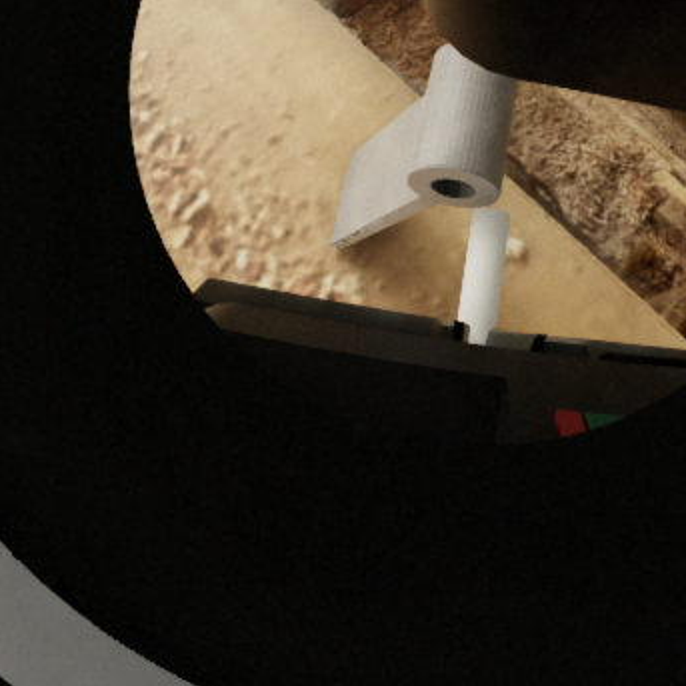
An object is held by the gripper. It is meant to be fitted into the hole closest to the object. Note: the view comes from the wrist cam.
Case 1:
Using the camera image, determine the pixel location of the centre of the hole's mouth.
(453, 189)
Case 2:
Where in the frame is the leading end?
(491, 213)
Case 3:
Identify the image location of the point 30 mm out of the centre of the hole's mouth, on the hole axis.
(427, 334)
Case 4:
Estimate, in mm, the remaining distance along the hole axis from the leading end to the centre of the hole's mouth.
2.5 mm
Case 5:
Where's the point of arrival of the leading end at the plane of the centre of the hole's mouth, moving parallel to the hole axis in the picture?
(493, 203)
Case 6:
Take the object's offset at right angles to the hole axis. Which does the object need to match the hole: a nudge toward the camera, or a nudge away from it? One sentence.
It needs a nudge toward the camera.
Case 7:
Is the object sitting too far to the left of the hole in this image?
No
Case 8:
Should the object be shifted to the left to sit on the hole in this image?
Yes
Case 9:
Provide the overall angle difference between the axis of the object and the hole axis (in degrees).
5°
